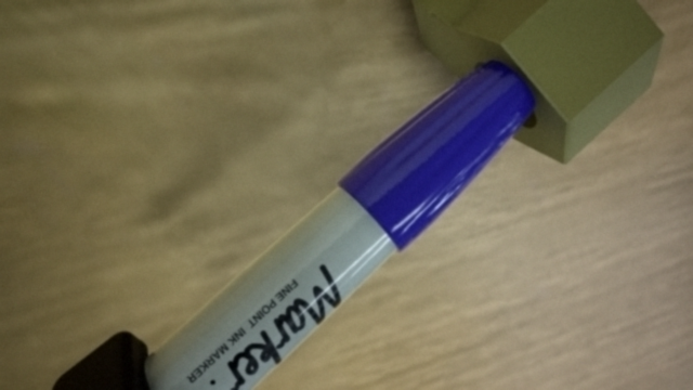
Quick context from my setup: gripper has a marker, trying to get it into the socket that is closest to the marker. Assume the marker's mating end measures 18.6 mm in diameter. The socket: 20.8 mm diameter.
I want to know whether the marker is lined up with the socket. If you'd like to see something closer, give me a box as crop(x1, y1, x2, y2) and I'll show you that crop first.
crop(250, 0, 580, 330)
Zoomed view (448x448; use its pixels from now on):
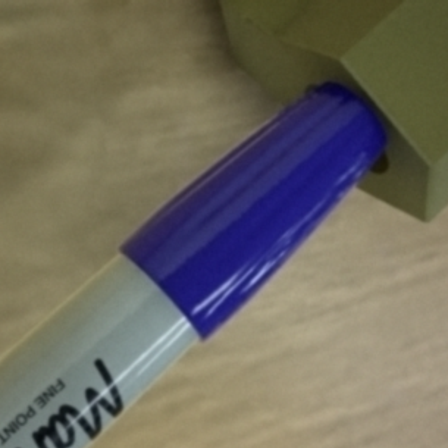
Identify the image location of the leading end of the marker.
(353, 115)
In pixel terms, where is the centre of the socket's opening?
(345, 129)
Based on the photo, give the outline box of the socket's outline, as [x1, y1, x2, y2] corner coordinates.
[304, 83, 388, 173]
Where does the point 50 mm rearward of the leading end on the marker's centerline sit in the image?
(133, 319)
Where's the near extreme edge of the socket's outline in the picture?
(360, 115)
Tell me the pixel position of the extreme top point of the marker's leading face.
(321, 82)
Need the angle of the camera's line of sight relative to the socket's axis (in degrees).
71.3°
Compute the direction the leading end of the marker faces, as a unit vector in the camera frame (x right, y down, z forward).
[0.73, -0.67, 0.10]
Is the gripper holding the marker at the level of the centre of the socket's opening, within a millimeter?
Yes
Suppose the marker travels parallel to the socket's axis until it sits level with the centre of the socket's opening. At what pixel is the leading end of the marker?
(357, 112)
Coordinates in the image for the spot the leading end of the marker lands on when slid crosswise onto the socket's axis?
(342, 132)
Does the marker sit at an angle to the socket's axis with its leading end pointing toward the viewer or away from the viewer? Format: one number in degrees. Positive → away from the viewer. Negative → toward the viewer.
1.4
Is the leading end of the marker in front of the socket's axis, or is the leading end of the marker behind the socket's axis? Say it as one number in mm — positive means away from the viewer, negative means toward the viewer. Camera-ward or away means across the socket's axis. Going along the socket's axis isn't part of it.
-10.2
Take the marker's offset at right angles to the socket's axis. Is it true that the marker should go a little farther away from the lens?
Yes
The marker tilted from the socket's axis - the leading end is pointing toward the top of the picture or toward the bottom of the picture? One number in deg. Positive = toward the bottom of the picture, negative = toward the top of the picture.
-0.7
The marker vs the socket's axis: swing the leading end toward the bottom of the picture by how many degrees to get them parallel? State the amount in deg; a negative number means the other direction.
0.7
